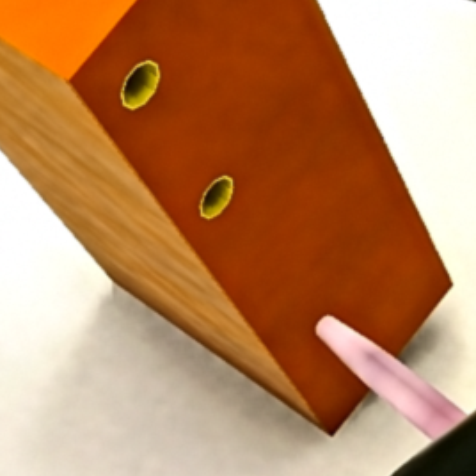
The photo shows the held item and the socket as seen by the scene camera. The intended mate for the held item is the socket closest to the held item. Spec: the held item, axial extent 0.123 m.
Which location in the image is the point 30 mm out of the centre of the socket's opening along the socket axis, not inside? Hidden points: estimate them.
(416, 328)
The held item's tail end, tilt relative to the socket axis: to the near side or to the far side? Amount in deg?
Near side, 9°
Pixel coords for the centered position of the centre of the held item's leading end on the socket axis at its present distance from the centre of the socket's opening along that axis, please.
(359, 291)
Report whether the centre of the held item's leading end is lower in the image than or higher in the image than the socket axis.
Lower
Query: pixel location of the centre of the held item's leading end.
(324, 325)
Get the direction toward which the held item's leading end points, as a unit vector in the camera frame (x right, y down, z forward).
[-0.60, -0.53, 0.60]
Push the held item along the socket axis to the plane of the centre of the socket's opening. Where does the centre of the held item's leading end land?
(182, 229)
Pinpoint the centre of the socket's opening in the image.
(216, 197)
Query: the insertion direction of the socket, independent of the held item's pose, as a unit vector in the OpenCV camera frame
[-0.72, -0.51, 0.46]
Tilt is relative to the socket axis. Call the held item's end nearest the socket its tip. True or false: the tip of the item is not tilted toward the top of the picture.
False
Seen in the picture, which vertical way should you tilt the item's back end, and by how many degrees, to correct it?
Up, 4°
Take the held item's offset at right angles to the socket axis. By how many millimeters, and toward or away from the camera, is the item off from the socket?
2.5 mm toward the camera.
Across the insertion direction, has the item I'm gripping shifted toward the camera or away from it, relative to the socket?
It has shifted toward the camera.
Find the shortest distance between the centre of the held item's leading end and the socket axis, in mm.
5.8 mm
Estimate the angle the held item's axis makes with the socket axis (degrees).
10°
